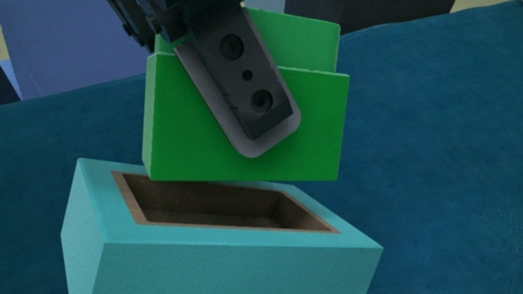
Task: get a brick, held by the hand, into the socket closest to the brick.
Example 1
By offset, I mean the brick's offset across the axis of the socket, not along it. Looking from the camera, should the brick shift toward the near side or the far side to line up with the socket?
Near side
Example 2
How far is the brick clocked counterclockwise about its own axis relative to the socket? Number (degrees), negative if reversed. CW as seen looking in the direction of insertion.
-10
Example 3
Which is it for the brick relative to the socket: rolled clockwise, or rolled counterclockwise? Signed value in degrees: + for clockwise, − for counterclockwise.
+10
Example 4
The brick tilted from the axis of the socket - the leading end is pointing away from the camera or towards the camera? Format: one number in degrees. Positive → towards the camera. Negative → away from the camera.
+2
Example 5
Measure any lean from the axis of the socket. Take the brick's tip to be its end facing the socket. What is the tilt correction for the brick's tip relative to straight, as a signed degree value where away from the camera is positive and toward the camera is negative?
+2°
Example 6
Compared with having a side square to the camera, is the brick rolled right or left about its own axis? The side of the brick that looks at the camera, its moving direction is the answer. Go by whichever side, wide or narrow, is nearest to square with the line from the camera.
Right
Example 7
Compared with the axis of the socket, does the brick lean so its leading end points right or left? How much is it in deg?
12 degrees right
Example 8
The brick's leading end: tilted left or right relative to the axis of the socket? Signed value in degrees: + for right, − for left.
+12
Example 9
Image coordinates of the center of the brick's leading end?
(237, 170)
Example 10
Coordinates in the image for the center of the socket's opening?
(230, 203)
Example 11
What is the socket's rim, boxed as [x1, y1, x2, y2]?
[121, 173, 332, 231]
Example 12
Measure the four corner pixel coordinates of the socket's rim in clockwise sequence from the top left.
(121, 173), (280, 191), (332, 231), (147, 221)
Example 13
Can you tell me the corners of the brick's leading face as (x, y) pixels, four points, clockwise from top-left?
(141, 159), (297, 162), (337, 181), (150, 181)
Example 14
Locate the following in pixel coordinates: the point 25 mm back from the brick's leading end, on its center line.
(244, 97)
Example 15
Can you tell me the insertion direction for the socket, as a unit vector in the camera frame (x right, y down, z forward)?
[-0.29, 0.94, 0.17]
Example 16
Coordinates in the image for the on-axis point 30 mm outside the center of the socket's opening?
(255, 118)
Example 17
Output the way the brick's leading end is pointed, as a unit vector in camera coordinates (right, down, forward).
[-0.09, 0.99, 0.14]
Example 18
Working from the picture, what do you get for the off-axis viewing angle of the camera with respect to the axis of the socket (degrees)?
71
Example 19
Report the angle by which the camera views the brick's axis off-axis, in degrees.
78
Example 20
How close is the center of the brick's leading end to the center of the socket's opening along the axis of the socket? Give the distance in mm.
10.4 mm
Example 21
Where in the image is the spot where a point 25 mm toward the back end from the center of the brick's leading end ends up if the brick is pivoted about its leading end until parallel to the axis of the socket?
(258, 100)
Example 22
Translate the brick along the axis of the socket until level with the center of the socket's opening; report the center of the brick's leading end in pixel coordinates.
(229, 197)
